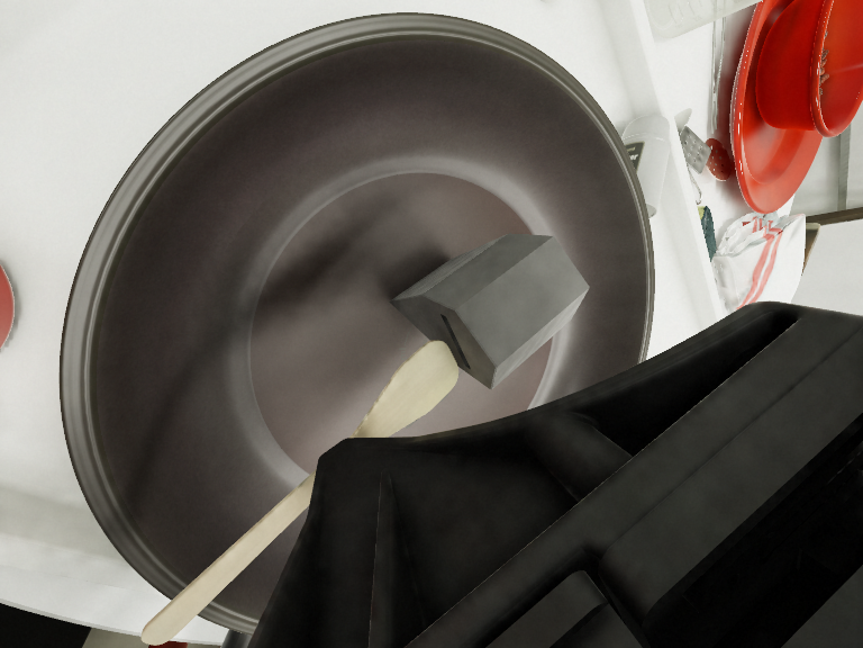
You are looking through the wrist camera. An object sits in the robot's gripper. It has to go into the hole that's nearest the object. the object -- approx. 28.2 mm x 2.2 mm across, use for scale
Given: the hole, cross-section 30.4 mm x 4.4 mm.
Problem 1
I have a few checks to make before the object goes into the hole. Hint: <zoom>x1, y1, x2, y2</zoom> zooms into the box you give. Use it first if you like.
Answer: <zoom>260, 250, 590, 580</zoom>
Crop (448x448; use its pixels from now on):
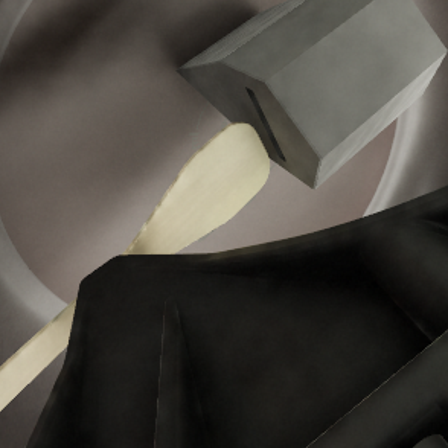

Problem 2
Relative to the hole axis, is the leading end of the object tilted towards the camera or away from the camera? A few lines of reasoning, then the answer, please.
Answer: If it were straight, the object would be seen about 75° from end-on
It's seen about 69° from end-on
Its back end leans 75 - 69 = 6° towards the camera, so its leading end points away from the camera
Answer: away

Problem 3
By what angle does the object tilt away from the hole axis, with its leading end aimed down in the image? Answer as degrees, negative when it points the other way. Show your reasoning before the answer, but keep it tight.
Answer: Leading end at (261, 142)
50 mm back along its center line: (141, 255)
If it were straight, that would be at (134, 244)
The difference has a component of 13.0 px down in the image
At about 3.48 px/mm, that's 13.0 / 3.48 = 3.7 mm
Its back end leans asin(3.7 / 50) = 4° that way, so its leading end points up in the image
Answer: -4

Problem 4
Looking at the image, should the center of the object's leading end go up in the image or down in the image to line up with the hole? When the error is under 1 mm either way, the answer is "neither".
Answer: up

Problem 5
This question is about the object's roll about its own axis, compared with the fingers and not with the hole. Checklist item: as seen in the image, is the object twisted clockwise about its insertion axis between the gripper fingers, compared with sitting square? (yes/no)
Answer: Yes

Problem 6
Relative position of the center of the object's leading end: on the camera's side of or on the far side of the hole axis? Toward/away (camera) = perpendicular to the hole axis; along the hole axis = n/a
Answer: far side

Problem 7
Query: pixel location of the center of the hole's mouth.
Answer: (266, 126)

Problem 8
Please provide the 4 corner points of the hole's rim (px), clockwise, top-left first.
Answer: (244, 86), (252, 90), (287, 163), (279, 157)

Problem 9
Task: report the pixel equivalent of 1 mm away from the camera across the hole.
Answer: 0.9

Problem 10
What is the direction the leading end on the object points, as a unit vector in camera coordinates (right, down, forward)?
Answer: [0.71, -0.60, 0.37]

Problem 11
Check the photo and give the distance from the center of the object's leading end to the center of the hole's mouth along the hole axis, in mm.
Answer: 2.2

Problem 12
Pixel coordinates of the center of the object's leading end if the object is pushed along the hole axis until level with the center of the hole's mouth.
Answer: (266, 138)
